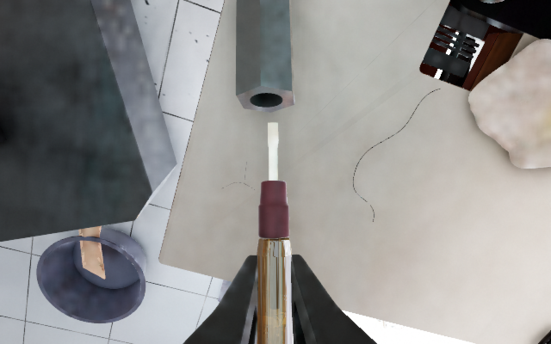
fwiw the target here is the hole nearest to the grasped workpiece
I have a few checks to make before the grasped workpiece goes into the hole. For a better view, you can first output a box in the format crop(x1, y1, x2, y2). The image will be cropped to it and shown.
crop(190, 60, 400, 270)
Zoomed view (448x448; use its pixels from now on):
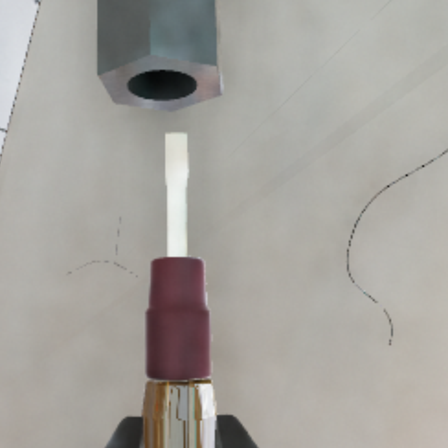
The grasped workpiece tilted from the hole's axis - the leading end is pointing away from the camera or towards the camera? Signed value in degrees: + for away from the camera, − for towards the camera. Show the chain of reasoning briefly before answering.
If it were straight, the grasped workpiece would be seen about 69° from end-on
It's seen about 73° from end-on
Its rear end leans 73 - 69 = 4° away from the camera, so its leading end points towards the camera
Answer: -4
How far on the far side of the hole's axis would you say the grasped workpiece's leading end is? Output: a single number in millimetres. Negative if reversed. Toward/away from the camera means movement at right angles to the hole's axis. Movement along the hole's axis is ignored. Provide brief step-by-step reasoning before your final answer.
Leading end at (176,133), hole at (162,86)
Gap along the axis ≈ 7.6 mm
Pushed straight in, it lands at (175,93)
Its miss has a component of 7.7 px away from the camera
Scale that way ≈ 2.45 px/mm
Offset = 7.7 / 2.45 = 3.1 mm
Answer: 3.1
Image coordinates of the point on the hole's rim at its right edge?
(197,85)
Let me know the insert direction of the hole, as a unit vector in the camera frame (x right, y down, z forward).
[-0.02, -0.98, 0.21]
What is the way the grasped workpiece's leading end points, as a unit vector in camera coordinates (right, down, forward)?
[-0.01, -0.99, 0.13]
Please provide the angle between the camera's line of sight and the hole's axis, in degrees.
65°
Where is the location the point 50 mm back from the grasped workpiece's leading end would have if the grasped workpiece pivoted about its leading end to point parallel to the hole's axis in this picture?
(181,430)
